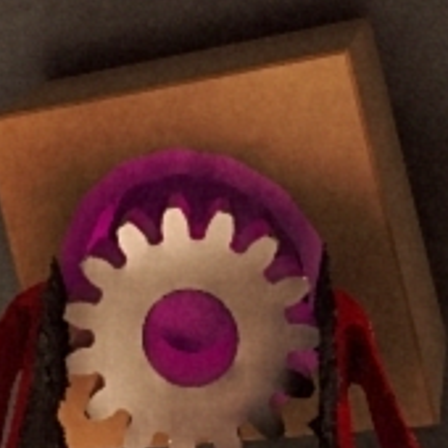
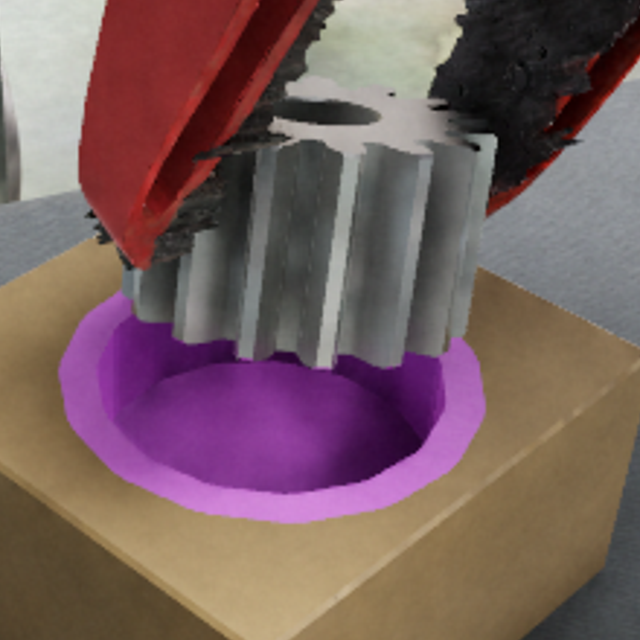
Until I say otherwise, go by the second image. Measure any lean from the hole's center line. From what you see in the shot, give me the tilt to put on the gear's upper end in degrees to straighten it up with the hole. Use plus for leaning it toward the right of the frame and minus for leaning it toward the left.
-3°
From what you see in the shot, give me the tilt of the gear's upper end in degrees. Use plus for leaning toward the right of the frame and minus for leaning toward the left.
3°
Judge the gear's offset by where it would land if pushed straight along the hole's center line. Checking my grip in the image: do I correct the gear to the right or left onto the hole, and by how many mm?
Left, 2.1 mm
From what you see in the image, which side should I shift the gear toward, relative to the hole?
The left
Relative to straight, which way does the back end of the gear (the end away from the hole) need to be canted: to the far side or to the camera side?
Camera side
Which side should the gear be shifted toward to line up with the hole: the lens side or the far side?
the lens side
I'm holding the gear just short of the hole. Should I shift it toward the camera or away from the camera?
I should shift it toward the camera.
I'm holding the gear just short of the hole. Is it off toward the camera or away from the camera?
It's off away from the camera.
